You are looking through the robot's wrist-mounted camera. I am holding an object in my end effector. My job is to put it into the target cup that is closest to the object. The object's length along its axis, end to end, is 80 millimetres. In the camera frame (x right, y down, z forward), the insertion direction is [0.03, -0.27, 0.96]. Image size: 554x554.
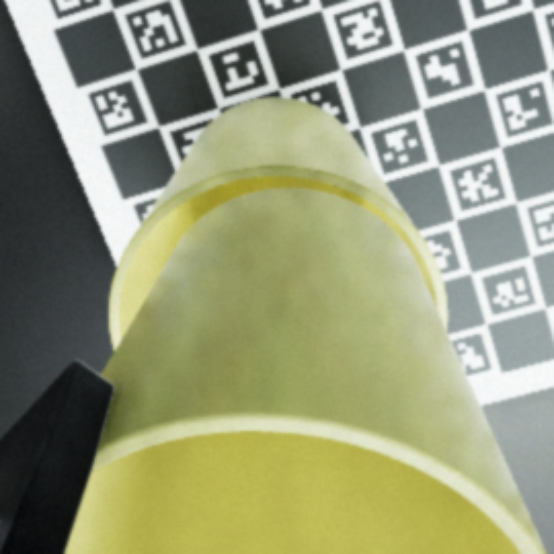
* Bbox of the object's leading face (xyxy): [164, 185, 423, 407]
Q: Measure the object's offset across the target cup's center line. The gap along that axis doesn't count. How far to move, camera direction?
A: 9 mm away from the camera.
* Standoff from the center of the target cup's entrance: 5 mm
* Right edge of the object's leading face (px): (424, 303)
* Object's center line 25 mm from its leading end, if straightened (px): (296, 371)
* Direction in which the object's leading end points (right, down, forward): [0.08, -0.32, 0.94]
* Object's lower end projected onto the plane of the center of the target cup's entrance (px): (292, 290)
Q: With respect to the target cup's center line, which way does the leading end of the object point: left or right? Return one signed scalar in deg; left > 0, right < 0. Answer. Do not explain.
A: -3
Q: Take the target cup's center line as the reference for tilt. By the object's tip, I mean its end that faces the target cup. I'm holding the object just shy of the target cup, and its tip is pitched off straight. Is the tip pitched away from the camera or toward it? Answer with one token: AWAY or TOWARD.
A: TOWARD
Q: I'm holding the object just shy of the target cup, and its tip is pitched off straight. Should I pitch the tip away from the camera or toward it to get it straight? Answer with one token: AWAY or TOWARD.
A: AWAY
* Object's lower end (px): (292, 301)
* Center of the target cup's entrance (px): (277, 323)
